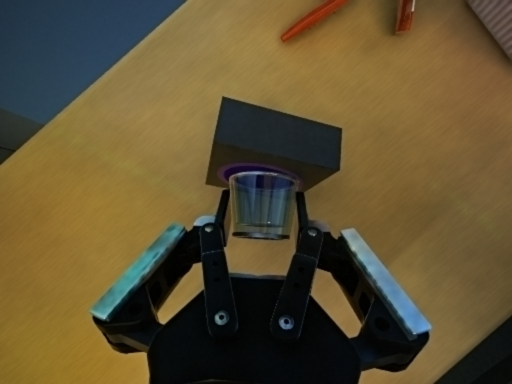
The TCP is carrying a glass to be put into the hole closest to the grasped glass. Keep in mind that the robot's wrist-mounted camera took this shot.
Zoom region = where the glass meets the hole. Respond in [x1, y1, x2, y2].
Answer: [190, 130, 340, 280]
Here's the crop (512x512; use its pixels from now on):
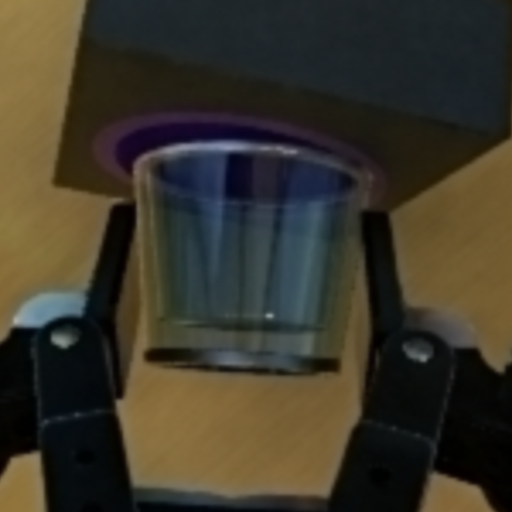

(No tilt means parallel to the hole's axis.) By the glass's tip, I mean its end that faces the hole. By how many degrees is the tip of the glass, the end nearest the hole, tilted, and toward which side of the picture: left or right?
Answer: 4.7° to the left

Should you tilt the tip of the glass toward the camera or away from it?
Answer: away

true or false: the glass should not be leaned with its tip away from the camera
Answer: false

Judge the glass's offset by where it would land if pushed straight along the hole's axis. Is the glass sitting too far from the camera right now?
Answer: No

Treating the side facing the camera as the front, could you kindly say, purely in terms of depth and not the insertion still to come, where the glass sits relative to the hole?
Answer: In front of it

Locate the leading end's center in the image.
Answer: x=252, y=173

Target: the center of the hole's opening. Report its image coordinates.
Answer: x=238, y=173

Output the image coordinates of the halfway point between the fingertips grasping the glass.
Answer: x=251, y=234

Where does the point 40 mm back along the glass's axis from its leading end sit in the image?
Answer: x=241, y=369

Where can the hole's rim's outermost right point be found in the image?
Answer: x=363, y=191

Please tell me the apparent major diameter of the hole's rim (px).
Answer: 253 px

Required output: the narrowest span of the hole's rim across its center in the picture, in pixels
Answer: 84 px

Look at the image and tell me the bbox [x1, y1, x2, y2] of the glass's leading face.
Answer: [134, 140, 372, 199]

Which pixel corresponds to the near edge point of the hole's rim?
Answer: x=244, y=125

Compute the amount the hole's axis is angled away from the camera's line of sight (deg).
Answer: 70.7 degrees

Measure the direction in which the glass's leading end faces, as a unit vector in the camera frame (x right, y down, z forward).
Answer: [0.06, -0.98, 0.20]

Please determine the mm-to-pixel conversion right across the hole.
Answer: 4.6

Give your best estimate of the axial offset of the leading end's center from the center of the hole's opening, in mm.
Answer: 3.0 mm

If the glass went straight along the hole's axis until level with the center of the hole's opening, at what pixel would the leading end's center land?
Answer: x=254, y=160

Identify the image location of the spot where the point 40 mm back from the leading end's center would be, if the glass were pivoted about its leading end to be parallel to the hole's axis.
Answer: x=225, y=365
